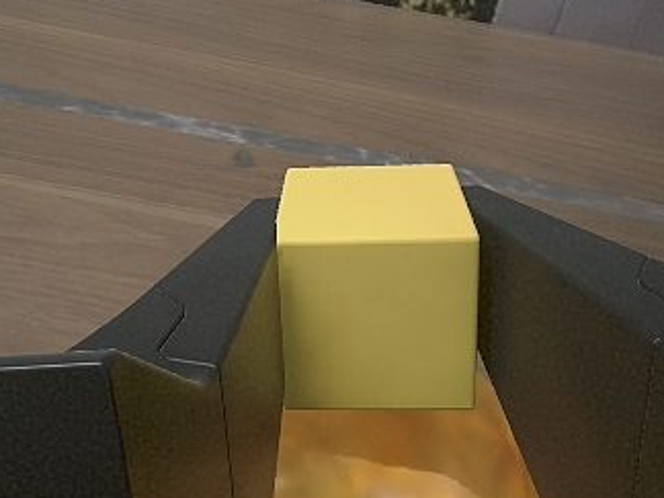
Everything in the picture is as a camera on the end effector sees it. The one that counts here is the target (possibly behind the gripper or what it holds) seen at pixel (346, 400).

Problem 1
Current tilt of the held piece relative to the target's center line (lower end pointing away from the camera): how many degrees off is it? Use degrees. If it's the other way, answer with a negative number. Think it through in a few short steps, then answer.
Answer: If it were straight, the held piece would be seen about 47° from end-on
It's seen about 55° from end-on
Its upper end leans 55 - 47 = 8° further from the camera, so its lower end points nearer to the camera
Final answer: -8

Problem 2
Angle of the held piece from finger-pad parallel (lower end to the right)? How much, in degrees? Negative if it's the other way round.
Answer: 0

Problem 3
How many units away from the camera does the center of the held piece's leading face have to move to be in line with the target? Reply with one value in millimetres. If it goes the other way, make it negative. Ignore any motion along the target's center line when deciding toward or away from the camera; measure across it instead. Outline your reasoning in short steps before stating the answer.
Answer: Lower end at (375, 355), target at (346, 400)
Gap along the axis ≈ 6.9 mm
Pushed straight on, it lands at (366, 389)
Its miss has a component of 15.8 px further from the camera
Scale that way ≈ 5.14 px/mm
Offset = 15.8 / 5.14 = 3.1 mm
Final answer: -3.1

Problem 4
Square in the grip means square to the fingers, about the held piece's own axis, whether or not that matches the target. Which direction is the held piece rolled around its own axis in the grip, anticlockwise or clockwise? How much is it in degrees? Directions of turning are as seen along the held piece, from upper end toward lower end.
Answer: 5 degrees clockwise

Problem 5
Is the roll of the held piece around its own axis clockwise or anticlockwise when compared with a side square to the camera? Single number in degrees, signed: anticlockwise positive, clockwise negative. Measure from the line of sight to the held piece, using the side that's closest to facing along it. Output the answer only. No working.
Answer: 1

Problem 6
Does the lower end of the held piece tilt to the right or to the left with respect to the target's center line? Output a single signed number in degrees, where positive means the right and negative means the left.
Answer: 13

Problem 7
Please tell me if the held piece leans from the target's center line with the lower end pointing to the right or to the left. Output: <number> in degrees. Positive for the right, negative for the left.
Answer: 13
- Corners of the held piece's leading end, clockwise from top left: (295, 310), (451, 308), (476, 412), (282, 412)
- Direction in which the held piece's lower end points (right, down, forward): [0.06, 0.95, 0.31]
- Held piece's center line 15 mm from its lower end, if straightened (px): (396, 273)
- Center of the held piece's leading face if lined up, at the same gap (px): (354, 365)
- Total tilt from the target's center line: 15 degrees
